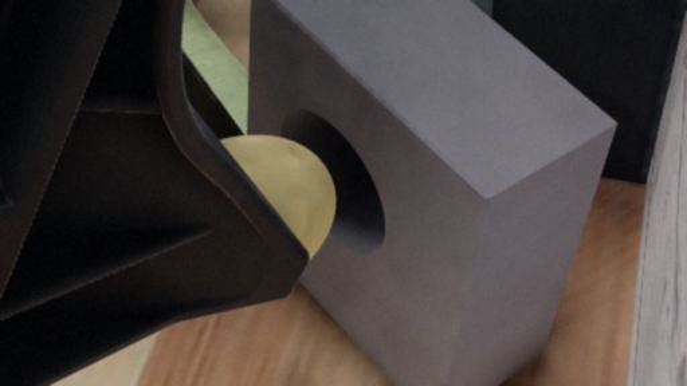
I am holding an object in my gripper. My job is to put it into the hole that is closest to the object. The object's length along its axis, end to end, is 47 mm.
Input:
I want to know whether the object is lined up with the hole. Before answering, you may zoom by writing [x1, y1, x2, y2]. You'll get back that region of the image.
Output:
[210, 0, 520, 310]
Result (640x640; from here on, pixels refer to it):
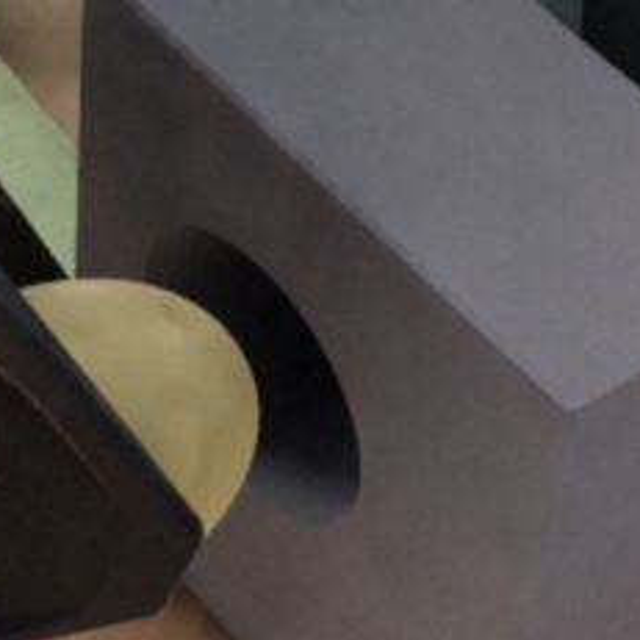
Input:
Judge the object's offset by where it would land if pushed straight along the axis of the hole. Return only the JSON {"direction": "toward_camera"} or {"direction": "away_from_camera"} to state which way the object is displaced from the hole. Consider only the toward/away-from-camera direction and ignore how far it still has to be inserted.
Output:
{"direction": "toward_camera"}
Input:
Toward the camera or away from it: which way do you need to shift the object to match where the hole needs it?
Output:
Away
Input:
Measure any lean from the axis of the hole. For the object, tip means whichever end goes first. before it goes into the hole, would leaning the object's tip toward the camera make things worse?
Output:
no
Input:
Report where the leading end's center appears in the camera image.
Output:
(230, 359)
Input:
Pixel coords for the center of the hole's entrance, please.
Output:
(249, 376)
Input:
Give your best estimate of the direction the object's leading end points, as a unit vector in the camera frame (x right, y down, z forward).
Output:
[0.77, -0.40, 0.49]
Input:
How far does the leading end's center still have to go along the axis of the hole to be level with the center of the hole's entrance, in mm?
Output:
2 mm
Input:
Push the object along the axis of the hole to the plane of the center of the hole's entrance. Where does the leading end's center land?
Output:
(249, 349)
